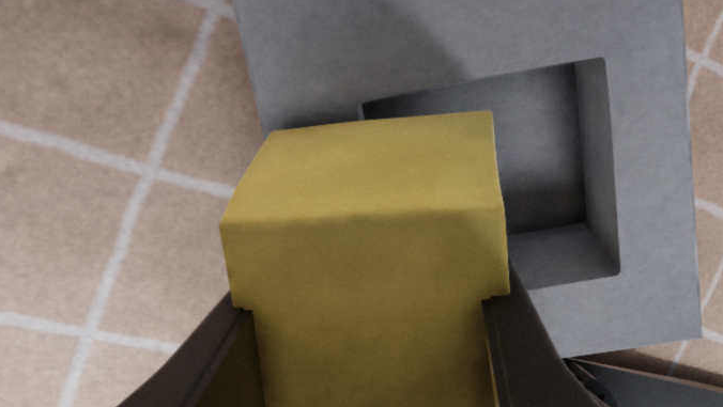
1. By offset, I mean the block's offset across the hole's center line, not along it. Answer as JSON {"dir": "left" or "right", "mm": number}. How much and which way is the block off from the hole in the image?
{"dir": "left", "mm": 18.0}
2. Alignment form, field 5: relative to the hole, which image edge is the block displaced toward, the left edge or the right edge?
Left edge
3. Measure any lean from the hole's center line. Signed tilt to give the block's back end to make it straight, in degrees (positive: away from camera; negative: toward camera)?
+2.2°
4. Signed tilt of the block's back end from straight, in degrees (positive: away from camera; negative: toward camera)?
-2.2°
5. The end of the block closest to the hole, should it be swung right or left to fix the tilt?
It should be swung left.
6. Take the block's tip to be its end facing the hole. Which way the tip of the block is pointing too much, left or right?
It points too much to the right.
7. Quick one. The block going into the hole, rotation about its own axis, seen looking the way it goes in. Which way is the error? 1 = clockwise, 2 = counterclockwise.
1
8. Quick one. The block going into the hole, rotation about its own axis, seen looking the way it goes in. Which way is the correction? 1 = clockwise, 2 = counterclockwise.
2
